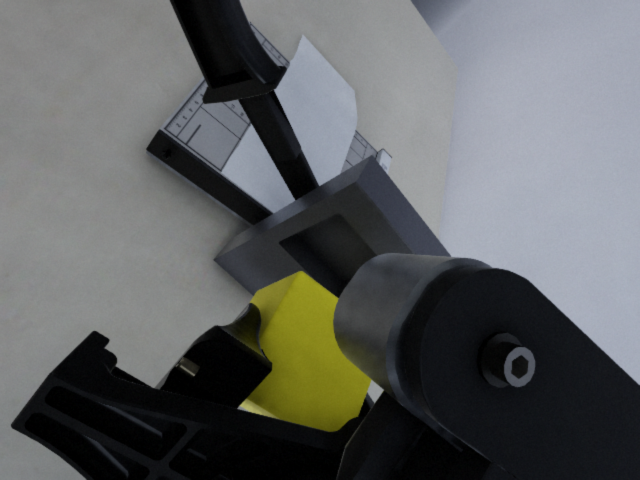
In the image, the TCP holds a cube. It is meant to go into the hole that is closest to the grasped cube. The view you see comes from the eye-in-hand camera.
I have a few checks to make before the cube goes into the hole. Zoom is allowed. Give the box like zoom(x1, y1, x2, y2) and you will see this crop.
zoom(180, 160, 480, 460)
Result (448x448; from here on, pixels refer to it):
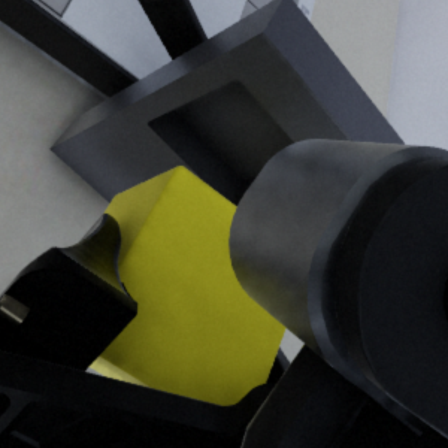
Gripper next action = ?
Swing the cube's tail end 8 degrees nearer to the camera, pivoting on its leading end. Turn it 8 degrees clockwise, as seen from its tail end. Shift the cube 4 mm to the left and 5 mm further from the camera. Then guide it straight in.
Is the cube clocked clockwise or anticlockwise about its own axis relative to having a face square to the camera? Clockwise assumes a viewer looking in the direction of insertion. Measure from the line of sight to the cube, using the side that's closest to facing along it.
Clockwise
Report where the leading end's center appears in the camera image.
(205, 224)
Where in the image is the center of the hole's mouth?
(233, 151)
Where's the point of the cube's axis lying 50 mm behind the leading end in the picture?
(142, 349)
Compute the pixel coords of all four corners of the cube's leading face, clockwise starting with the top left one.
(115, 193), (181, 162), (312, 261), (223, 269)
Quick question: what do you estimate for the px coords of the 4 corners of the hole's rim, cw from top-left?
(145, 123), (237, 78), (330, 183), (229, 207)
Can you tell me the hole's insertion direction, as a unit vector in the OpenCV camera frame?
[0.40, -0.67, 0.63]
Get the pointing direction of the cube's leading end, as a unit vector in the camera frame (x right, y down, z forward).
[0.43, -0.75, 0.51]
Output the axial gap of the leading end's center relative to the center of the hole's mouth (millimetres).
41 mm
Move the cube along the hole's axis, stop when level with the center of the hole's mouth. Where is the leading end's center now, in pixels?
(243, 150)
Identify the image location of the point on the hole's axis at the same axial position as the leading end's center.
(194, 225)
